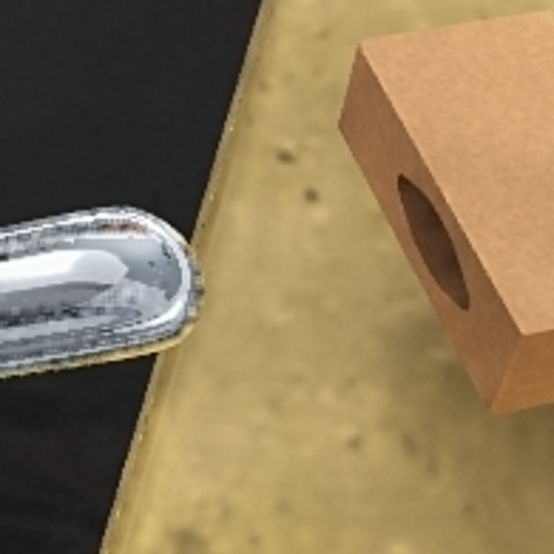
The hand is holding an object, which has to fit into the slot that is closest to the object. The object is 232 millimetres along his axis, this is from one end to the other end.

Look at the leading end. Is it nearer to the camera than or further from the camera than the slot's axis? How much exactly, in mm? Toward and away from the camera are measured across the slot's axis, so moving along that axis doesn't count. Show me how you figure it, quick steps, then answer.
Leading end at [199, 264], slot at [432, 240]
Gap along the axis ≈ 31.8 mm
Pushed straight in, it lands at [450, 217]
Its miss has a component of 22.9 px nearer to the camera
Scale that way ≈ 3.51 px/mm
Offset = 22.9 / 3.51 = 6.5 mm
Answer: nearer, 6.5 mm
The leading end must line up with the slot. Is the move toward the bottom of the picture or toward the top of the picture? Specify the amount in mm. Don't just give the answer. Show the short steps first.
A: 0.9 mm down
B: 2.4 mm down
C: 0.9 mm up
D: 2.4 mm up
Leading end at [199, 264], slot at [432, 240]
Gap along the axis ≈ 31.8 mm
Pushed straight in, it lands at [450, 217]
Its miss has a component of 19.7 px toward the top of the picture
Scale that way ≈ 8.28 px/mm
Offset = 19.7 / 8.28 = 2.4 mm
Answer: B
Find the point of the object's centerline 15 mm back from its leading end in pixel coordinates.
[73, 287]
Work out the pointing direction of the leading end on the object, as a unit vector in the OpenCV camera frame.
[0.95, -0.17, 0.25]
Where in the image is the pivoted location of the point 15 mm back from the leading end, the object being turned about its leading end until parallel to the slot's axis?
[73, 288]
